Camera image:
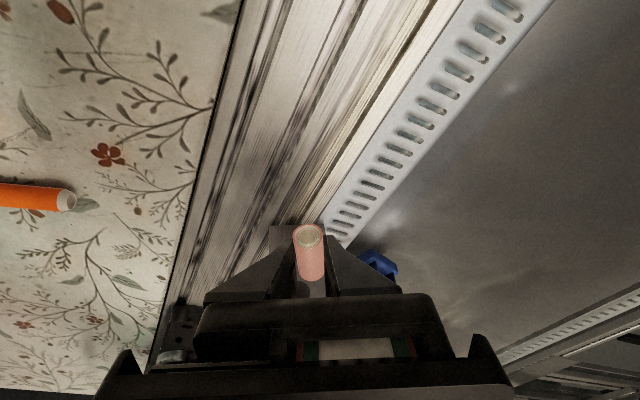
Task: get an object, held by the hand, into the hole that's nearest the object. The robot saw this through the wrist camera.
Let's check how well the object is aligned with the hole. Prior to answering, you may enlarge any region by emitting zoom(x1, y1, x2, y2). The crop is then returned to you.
zoom(240, 200, 370, 330)
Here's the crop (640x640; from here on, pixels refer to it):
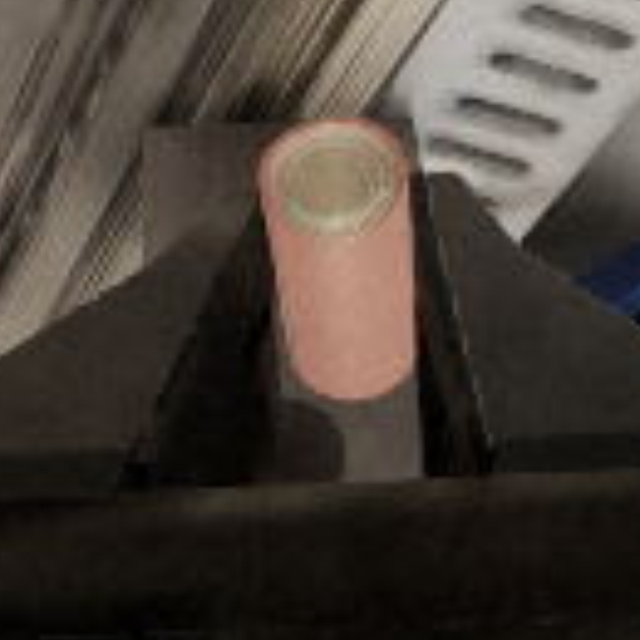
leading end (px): (353, 340)
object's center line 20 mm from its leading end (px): (342, 252)
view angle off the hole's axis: 29.6°
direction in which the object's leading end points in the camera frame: [0.04, 0.63, 0.78]
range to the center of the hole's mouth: 21.9 cm
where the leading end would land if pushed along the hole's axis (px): (336, 470)
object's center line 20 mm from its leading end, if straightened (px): (367, 235)
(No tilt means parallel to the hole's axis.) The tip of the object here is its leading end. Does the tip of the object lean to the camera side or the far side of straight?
It leans to the far side, by 6.8°.
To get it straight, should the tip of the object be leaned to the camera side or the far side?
Lean it 6.8° to the camera side.
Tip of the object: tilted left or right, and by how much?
Right by 7.0°
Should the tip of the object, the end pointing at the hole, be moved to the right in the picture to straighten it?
No
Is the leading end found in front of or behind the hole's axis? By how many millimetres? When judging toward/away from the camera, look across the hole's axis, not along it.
1.3 mm in front
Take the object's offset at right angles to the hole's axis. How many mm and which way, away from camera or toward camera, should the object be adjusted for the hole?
1.3 mm away from the camera.
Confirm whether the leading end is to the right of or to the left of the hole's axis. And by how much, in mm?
7.4 mm right
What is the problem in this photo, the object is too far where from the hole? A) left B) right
B
